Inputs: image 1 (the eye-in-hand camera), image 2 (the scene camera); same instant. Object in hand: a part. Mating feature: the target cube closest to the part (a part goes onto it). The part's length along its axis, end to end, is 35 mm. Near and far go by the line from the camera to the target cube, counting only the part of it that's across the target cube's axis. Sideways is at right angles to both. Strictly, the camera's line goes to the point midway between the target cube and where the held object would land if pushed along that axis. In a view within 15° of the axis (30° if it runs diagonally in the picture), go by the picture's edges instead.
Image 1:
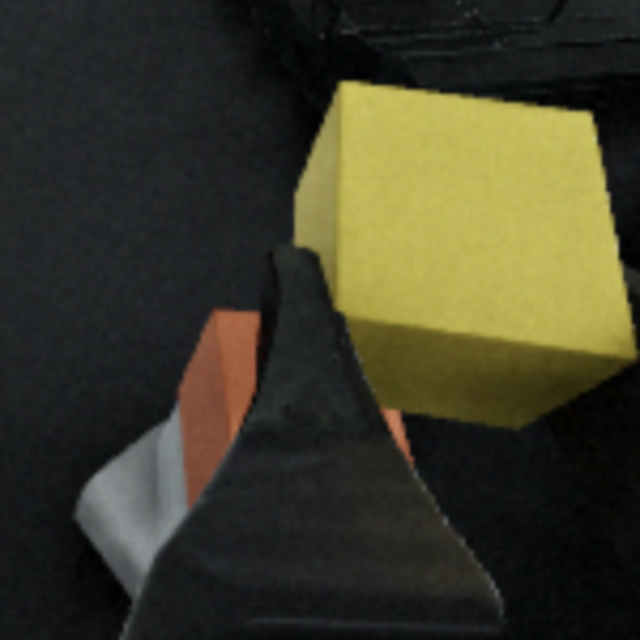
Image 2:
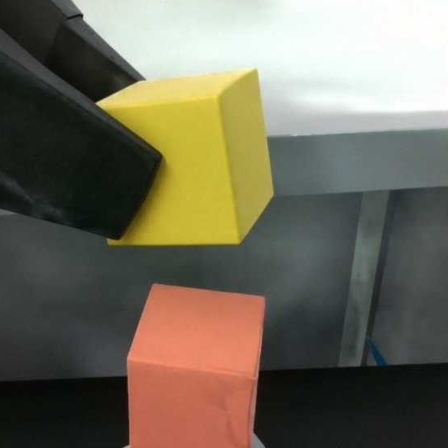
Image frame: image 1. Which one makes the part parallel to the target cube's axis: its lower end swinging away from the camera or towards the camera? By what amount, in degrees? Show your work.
If it were straight, the part would be seen about 42° from end-on
It's seen about 27° from end-on
Its back end leans 42 - 27 = 15° towards the camera, so its lower end points away from the camera
So: towards, 15°
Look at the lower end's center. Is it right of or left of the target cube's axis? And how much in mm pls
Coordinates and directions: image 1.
right, 3.0 mm
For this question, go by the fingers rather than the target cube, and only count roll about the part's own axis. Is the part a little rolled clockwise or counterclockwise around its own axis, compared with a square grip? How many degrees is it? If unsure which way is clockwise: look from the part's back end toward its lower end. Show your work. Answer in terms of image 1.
Across its lower end, its midline runs from (290, 287) to (507, 318)
Square in the fingers, that would run from (291, 299) to (505, 306)
So it's rolled about 7° clockwise
So: clockwise, 7°
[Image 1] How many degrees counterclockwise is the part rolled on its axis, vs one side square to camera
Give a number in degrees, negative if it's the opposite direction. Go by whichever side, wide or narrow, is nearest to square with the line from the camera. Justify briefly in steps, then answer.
Across its lower end, its midline runs from (290, 287) to (507, 318)
Square to the camera, that would run from (310, 235) to (494, 376)
So it's rolled about 34° counterclockwise
So: 34
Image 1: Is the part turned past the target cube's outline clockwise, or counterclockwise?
clockwise
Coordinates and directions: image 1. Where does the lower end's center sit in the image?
(398, 302)
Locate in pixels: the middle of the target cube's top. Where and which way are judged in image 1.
(311, 393)
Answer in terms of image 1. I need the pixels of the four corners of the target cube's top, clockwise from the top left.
(212, 307), (373, 317), (423, 492), (235, 487)
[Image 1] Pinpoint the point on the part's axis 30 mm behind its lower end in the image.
(460, 220)
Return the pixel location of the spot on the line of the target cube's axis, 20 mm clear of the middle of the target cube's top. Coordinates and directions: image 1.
(348, 340)
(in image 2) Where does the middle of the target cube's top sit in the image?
(200, 324)
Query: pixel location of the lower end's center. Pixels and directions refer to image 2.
(194, 220)
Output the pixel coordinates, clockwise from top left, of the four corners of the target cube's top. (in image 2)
(151, 281), (266, 295), (258, 376), (125, 358)
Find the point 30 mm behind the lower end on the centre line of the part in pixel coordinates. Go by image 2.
(176, 106)
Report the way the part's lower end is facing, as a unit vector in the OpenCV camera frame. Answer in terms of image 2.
[0.16, 0.95, 0.28]
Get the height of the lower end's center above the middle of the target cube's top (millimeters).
35.7 mm
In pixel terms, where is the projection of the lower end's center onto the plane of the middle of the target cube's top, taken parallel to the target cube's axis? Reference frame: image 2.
(191, 328)
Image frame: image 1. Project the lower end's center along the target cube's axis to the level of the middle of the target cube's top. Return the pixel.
(324, 405)
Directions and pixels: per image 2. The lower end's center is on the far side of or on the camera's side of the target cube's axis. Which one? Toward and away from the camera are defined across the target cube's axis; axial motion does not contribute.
camera's side
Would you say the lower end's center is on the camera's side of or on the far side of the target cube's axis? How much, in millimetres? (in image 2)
camera's side, 1.8 mm
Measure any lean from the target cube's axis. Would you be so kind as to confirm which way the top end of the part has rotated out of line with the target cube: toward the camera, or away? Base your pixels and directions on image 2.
Away
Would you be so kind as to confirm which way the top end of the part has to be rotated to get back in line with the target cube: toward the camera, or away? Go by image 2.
Toward
